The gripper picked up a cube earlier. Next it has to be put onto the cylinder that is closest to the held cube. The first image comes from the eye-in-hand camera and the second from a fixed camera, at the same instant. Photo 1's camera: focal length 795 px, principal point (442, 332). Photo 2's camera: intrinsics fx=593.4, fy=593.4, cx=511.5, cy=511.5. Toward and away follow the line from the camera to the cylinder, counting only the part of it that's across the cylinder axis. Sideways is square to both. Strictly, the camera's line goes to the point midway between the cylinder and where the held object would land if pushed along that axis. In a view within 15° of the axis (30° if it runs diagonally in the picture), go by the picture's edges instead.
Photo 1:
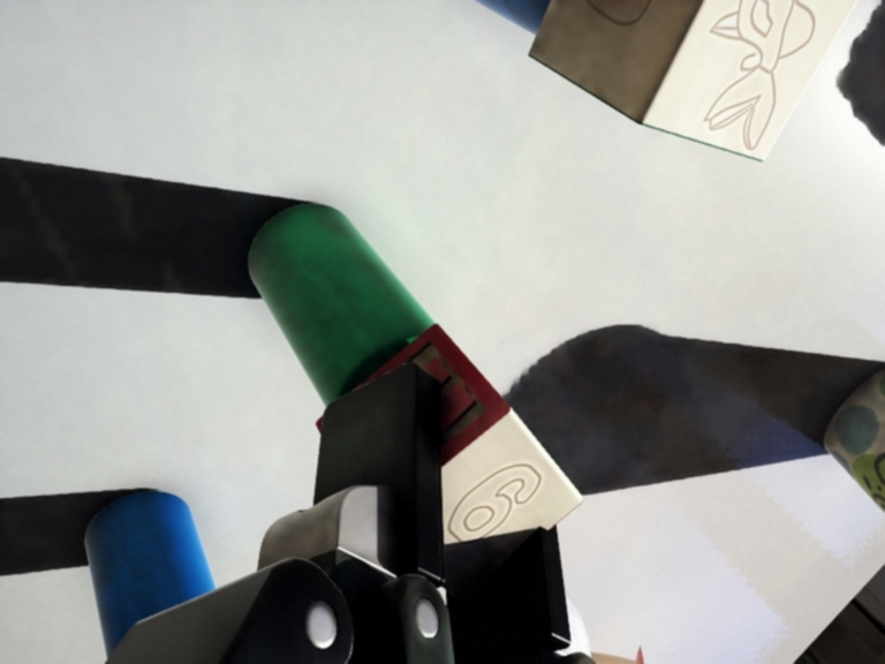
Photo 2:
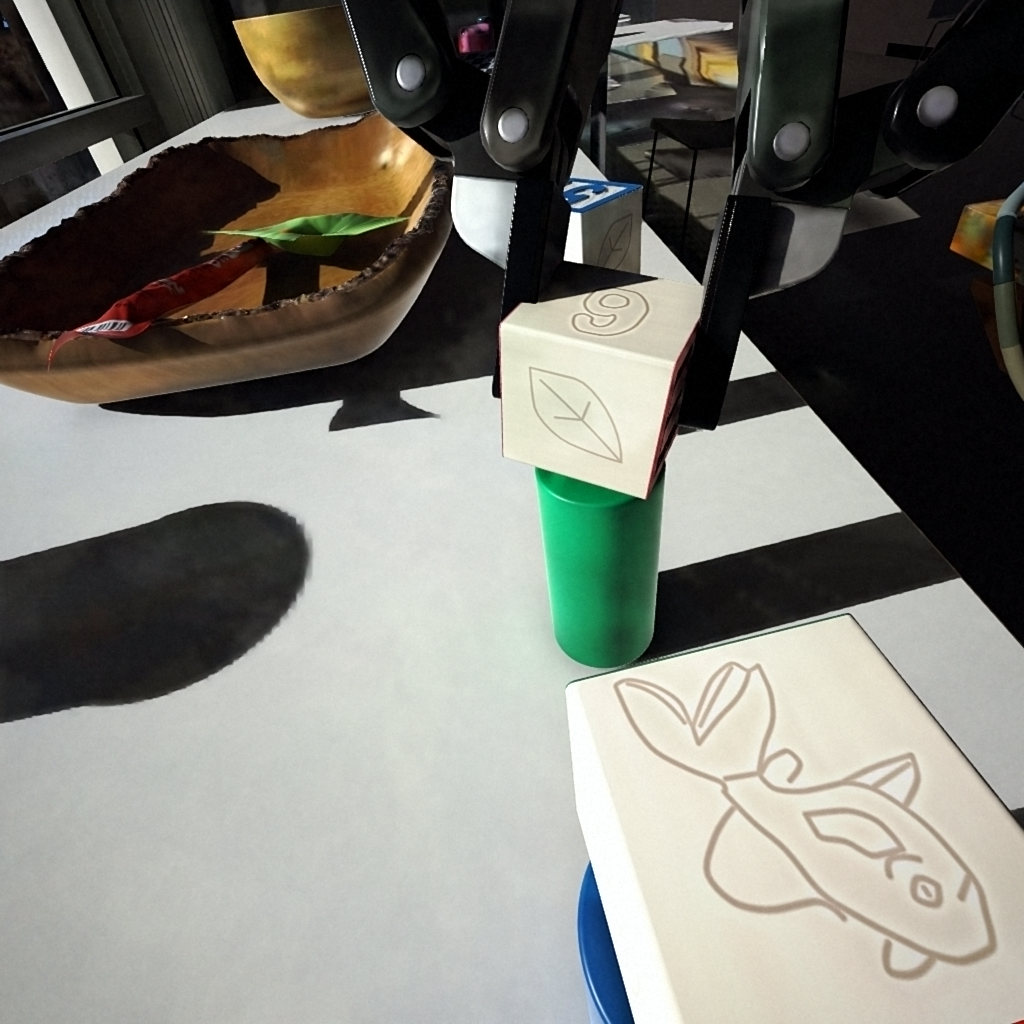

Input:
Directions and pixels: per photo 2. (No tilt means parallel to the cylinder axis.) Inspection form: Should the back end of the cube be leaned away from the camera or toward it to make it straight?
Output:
The back end should be leaned 4° away from the camera.

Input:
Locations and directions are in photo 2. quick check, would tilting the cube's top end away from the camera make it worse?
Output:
no

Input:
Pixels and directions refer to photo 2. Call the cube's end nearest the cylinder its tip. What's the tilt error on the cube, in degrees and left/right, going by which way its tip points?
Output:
6° left

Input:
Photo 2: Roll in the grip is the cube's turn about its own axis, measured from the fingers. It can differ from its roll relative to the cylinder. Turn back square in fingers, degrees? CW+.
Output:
-10°

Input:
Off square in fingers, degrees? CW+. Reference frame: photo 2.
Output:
+10°
